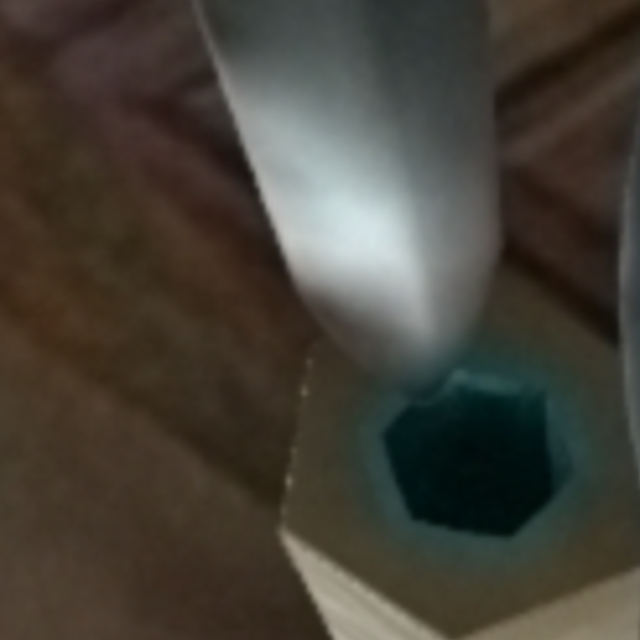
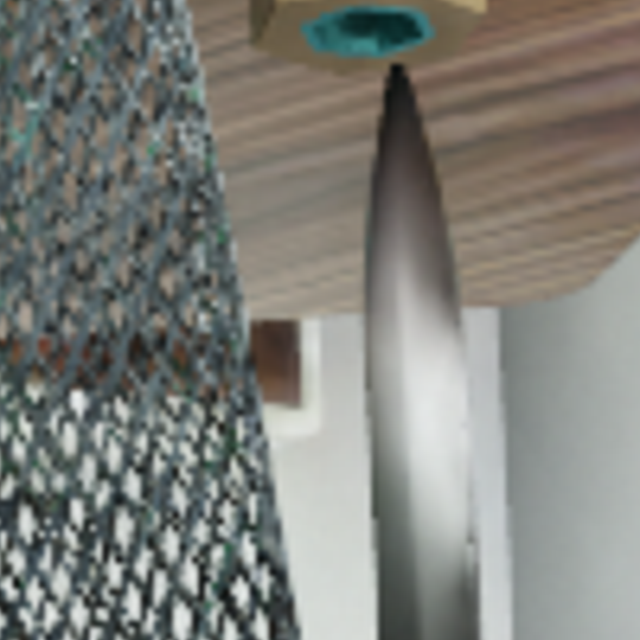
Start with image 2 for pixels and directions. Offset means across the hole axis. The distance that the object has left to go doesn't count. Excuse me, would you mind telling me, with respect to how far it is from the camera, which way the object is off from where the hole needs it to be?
Too far from the camera

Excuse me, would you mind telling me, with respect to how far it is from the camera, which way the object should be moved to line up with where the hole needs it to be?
Nearer the camera

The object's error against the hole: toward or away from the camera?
Away

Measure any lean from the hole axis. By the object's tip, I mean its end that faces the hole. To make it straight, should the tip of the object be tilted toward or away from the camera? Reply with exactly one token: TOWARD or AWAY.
TOWARD

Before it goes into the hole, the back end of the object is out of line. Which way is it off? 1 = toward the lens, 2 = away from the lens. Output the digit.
1

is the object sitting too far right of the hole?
yes

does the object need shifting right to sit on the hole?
no

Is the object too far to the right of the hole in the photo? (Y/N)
Y
